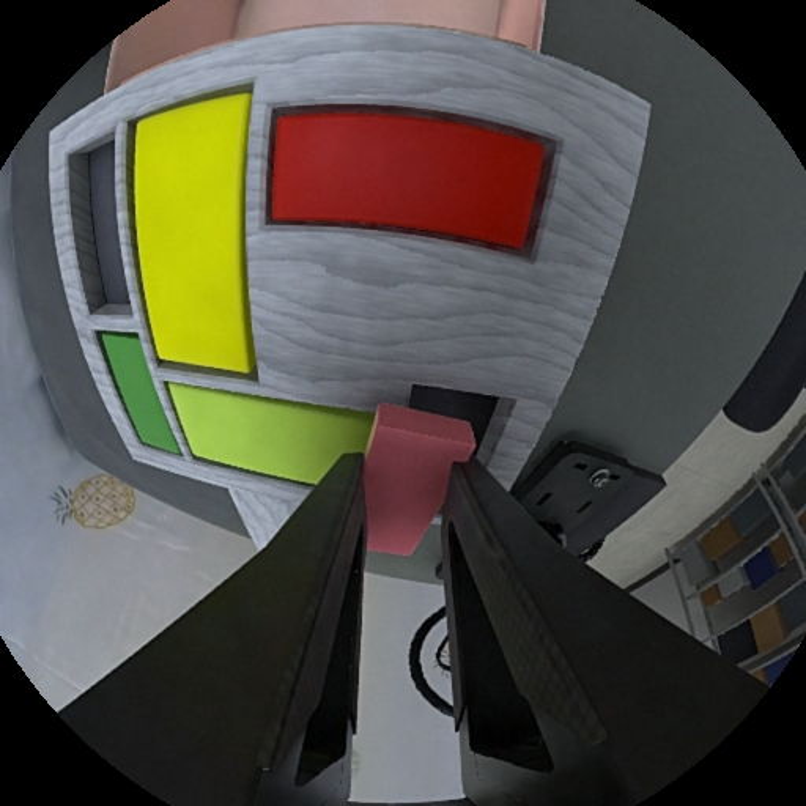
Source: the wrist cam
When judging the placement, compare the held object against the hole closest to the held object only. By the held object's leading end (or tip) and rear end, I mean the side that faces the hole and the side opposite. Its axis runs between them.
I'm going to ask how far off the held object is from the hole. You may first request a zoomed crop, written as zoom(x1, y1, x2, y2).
zoom(200, 220, 590, 610)
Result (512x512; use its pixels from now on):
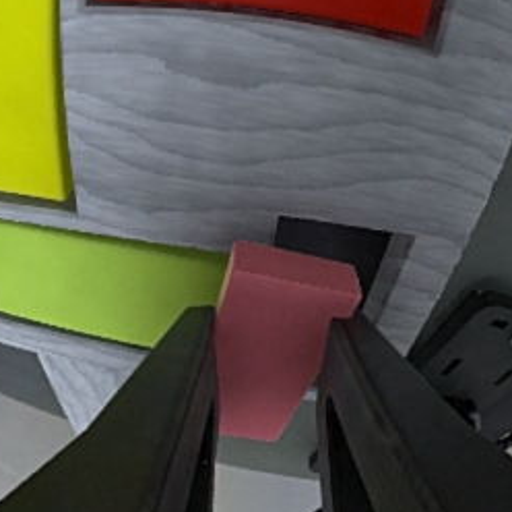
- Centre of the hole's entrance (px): (316, 324)
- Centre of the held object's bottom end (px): (259, 344)
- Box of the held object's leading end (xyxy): [189, 236, 355, 413]
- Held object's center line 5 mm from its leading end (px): (259, 366)
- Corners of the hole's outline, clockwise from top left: (276, 215), (413, 236), (341, 392), (246, 382)
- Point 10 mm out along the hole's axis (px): (317, 367)
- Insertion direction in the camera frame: [0.06, -0.61, 0.79]
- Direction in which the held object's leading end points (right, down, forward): [-0.02, -0.56, 0.83]
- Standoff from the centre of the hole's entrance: 5 mm
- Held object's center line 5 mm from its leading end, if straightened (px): (257, 367)
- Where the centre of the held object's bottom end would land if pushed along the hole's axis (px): (261, 322)
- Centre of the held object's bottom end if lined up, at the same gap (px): (317, 346)

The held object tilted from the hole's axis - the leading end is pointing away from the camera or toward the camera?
Away

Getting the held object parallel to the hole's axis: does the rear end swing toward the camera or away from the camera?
Away

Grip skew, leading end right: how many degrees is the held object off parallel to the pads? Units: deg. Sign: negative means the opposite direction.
0.1

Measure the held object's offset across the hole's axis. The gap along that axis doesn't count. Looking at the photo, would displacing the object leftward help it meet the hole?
No

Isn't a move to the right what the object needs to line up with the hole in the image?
Yes

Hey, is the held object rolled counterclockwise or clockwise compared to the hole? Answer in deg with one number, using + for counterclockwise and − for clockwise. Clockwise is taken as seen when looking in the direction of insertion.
-8.4

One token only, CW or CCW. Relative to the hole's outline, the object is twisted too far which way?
CW

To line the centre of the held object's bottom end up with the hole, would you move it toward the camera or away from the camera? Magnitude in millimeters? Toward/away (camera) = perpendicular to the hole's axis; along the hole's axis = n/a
0 mm

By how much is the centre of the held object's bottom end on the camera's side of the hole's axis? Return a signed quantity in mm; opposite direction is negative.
0

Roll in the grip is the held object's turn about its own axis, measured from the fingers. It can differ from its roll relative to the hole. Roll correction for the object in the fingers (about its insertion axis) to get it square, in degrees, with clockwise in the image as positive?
-14.1°

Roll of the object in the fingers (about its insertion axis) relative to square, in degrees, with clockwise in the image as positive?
14.1°

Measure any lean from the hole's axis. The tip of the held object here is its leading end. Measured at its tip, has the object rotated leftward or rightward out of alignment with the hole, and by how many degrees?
Leftward, 4.8°

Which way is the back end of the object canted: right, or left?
It's canted right.
